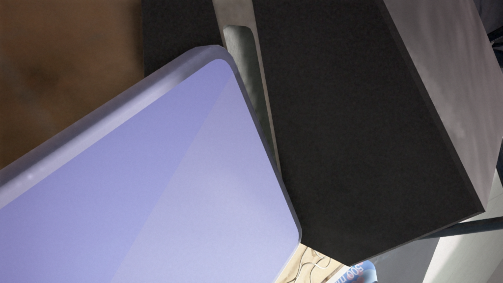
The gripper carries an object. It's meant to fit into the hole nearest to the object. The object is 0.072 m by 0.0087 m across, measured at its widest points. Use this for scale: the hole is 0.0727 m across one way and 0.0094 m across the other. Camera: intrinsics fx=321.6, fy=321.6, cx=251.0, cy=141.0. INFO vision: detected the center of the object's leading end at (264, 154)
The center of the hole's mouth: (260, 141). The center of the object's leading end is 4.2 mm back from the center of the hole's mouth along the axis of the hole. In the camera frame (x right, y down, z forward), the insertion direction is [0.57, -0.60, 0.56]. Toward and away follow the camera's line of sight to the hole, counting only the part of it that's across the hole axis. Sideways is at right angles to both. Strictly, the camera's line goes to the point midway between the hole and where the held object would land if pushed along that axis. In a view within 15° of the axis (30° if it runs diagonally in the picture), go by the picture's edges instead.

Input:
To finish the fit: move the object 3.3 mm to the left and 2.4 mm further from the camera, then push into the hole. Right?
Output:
Not yet. Twist the object 12 degrees clockwise, as seen from its rear end. Then make that move, and slide it straight in.

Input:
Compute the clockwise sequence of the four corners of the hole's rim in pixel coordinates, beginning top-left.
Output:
(221, 24), (252, 26), (286, 218), (265, 209)

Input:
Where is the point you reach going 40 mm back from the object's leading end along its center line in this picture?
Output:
(162, 263)

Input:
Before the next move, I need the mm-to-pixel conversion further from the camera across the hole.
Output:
1.9

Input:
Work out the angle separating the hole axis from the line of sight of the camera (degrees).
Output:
55 degrees

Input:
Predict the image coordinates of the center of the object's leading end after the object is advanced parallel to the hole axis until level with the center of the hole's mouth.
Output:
(271, 145)

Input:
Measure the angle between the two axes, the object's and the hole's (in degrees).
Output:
2 degrees
